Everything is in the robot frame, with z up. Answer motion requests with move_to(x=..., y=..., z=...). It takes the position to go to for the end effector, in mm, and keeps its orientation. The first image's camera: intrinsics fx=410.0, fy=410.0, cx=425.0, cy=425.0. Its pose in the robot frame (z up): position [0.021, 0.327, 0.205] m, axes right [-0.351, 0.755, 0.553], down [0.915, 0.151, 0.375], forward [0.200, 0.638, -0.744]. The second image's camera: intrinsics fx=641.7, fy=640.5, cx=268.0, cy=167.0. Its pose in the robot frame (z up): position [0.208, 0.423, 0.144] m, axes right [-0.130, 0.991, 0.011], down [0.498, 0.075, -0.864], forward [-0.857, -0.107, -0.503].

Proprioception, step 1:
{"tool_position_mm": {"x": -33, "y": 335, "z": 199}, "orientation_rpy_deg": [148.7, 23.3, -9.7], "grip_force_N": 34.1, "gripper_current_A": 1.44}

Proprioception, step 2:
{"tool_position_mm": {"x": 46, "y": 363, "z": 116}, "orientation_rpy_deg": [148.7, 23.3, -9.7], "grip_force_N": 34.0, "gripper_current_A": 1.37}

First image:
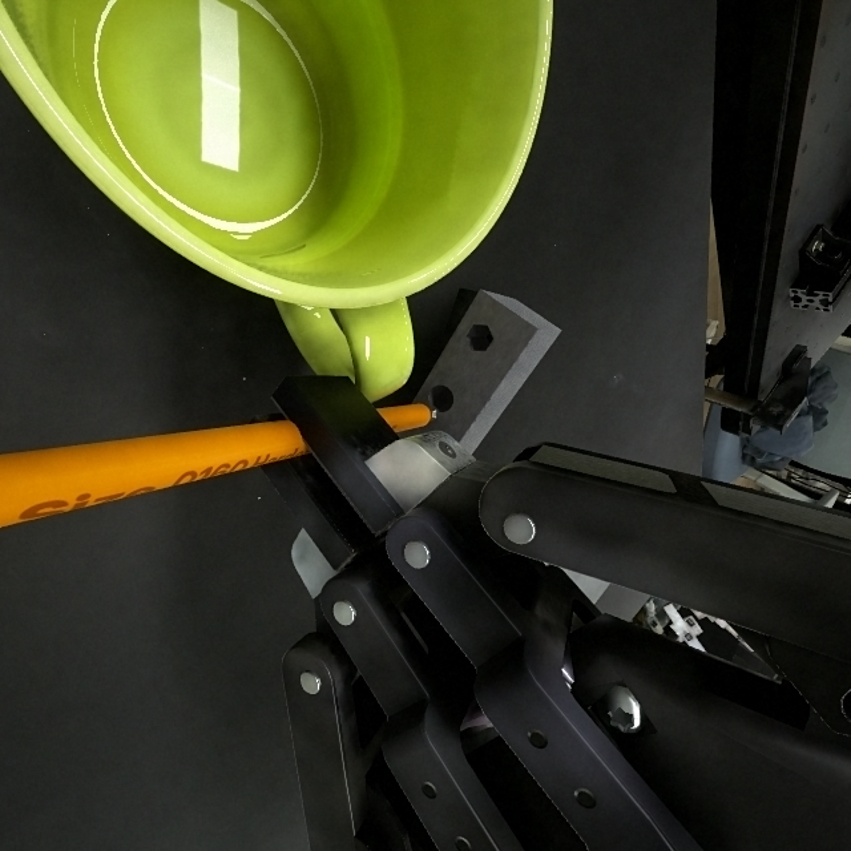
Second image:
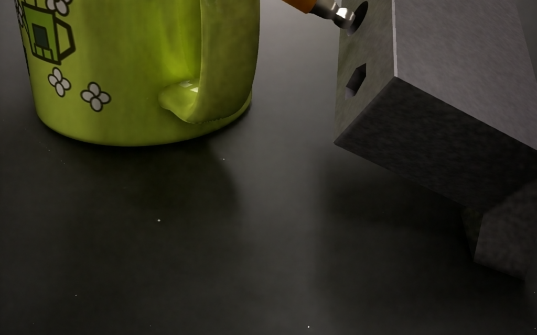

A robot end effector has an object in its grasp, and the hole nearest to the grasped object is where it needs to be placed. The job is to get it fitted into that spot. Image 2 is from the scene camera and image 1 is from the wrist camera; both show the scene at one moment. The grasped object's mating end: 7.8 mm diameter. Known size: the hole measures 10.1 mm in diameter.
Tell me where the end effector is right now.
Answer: {"x": 46, "y": 363, "z": 116}
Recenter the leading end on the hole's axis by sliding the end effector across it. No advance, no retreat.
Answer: move_to(x=41, y=362, z=117)
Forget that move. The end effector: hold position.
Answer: move_to(x=46, y=363, z=116)
